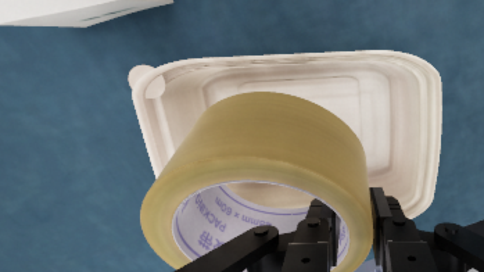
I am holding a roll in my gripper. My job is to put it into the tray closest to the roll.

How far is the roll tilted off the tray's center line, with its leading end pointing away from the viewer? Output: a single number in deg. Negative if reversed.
-15
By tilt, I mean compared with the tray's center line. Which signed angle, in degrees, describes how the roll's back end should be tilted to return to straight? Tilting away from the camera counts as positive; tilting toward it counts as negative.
-15°
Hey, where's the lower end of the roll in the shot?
(280, 166)
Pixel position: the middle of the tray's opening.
(303, 156)
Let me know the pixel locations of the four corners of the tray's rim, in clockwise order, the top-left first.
(130, 66), (439, 50), (427, 220), (186, 246)
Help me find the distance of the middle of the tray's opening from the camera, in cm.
19.6 cm
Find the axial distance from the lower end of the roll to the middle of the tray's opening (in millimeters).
20.0 mm
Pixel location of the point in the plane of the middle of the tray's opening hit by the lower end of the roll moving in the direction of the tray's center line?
(283, 152)
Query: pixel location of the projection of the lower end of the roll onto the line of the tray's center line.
(302, 170)
